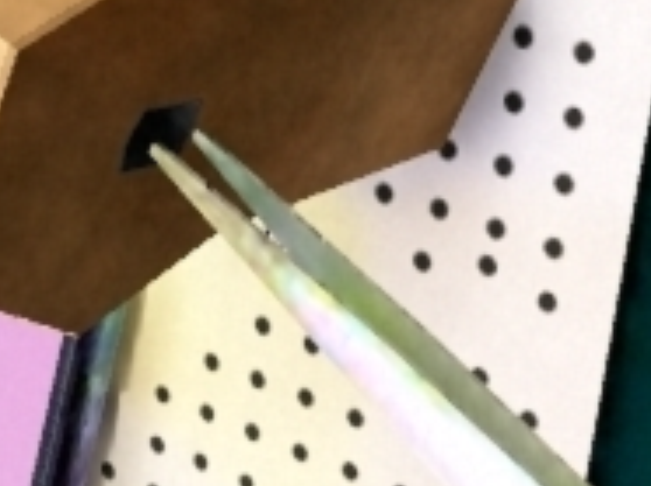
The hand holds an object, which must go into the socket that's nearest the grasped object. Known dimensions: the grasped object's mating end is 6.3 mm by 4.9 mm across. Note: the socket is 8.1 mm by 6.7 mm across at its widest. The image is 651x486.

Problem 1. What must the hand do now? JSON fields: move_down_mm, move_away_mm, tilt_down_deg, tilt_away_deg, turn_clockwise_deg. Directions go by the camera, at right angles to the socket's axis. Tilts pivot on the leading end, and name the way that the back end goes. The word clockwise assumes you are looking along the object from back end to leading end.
{"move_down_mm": 0.6, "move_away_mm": 0.3, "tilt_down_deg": -5, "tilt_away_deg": -6, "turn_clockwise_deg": 5}
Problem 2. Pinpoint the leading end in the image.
x=174, y=139
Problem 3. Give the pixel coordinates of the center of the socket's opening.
x=160, y=136
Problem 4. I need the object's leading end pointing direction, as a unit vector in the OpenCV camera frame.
[-0.71, -0.69, 0.17]
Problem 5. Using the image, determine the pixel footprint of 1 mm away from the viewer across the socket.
5.7
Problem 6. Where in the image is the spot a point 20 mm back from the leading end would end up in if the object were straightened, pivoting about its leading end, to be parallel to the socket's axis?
x=333, y=271
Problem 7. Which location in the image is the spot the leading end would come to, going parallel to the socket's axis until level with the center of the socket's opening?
x=163, y=129
